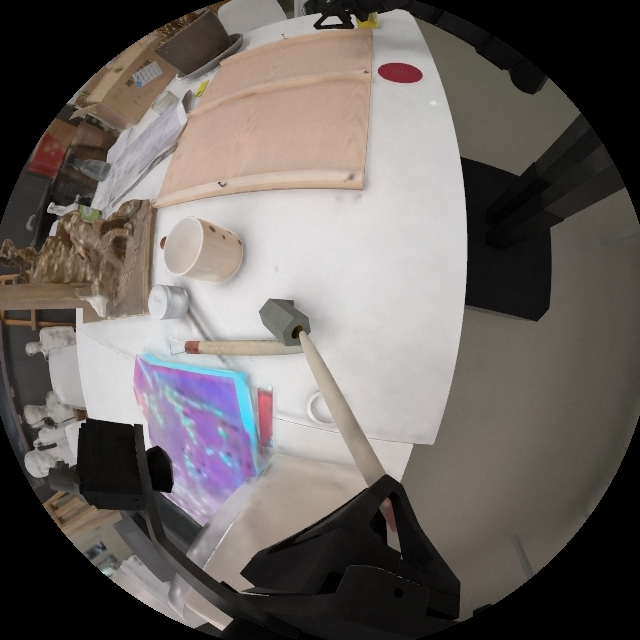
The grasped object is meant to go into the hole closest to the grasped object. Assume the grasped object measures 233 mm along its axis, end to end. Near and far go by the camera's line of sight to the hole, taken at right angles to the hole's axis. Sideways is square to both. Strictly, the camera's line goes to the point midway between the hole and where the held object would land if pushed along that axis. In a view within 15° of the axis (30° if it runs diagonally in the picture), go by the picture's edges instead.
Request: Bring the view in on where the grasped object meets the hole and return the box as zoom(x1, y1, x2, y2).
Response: zoom(270, 280, 370, 380)
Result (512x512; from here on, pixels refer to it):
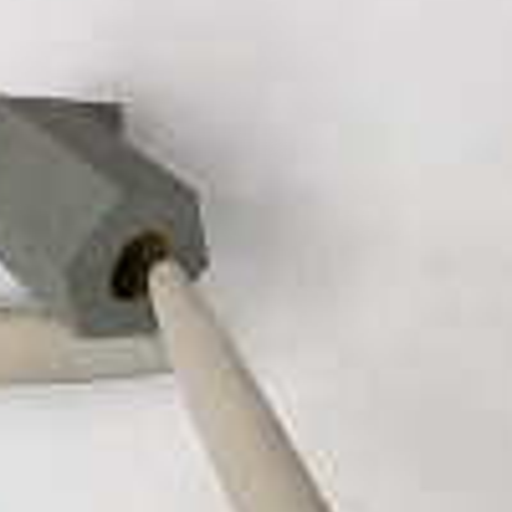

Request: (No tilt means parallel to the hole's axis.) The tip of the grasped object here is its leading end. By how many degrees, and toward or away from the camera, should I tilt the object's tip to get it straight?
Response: 10.4 degrees, toward the camera.

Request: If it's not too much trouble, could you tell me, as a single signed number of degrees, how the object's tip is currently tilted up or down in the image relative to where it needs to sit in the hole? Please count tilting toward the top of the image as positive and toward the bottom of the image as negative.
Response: +15.4°

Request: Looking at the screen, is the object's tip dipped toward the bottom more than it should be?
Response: No

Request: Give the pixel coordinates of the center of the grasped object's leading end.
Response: (161, 271)

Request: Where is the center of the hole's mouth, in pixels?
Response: (139, 267)

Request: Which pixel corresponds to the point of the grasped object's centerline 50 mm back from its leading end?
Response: (243, 437)

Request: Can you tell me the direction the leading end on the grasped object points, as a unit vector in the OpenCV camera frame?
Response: [-0.34, -0.52, 0.78]

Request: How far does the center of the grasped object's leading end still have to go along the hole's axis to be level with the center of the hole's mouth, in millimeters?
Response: 7 mm

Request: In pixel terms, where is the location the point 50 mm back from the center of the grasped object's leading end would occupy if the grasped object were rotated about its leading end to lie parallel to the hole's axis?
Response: (324, 402)

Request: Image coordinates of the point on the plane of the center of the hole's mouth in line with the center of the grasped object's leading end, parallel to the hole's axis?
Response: (143, 256)
